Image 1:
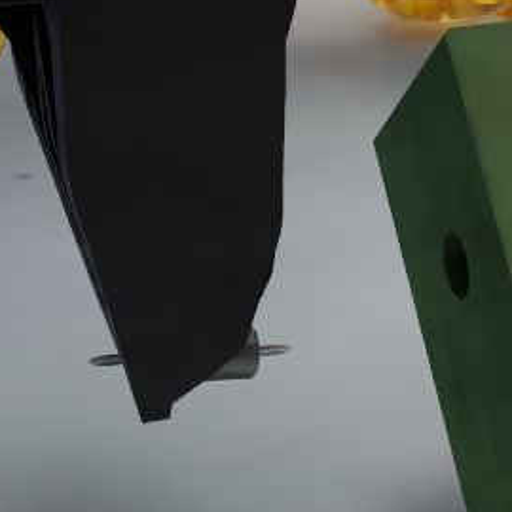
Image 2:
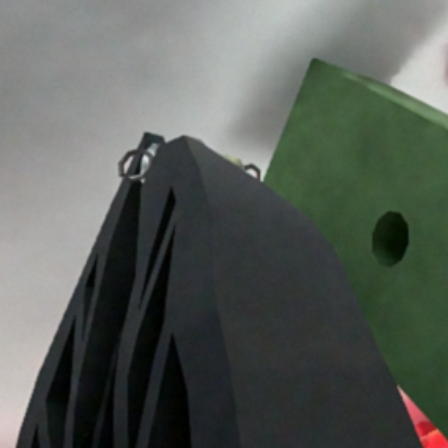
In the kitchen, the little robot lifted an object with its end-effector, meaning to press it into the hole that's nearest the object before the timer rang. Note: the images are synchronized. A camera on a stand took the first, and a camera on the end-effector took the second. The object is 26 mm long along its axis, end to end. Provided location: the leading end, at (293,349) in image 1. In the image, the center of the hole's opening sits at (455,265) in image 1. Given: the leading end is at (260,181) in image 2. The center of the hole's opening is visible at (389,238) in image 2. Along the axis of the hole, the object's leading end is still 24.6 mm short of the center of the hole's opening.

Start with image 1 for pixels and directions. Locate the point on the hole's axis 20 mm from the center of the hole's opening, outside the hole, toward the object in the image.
(317,289)

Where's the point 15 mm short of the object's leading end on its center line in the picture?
(179,356)

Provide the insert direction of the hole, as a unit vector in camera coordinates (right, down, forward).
[0.90, -0.14, 0.42]

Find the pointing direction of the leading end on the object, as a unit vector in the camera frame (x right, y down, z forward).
[0.89, -0.01, 0.45]

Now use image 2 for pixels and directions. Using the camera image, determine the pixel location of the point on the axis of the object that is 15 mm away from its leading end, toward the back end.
(183,171)

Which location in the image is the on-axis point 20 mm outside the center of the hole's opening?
(296,215)

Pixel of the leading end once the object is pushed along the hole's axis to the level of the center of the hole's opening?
(372,211)

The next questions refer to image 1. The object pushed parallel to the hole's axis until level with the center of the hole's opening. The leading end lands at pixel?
(464,315)

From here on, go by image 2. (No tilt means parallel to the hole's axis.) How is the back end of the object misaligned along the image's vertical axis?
Tilted down

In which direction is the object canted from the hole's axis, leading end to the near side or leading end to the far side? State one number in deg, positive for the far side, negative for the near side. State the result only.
5

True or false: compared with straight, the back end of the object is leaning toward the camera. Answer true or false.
true

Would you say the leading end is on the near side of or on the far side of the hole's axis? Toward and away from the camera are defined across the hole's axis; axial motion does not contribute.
far side

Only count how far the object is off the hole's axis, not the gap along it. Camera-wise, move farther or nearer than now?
Nearer

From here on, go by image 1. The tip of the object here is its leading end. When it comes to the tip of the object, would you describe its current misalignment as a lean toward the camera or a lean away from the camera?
Away

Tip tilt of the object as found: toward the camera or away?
As found, the tip is tilted 3° away from the camera.
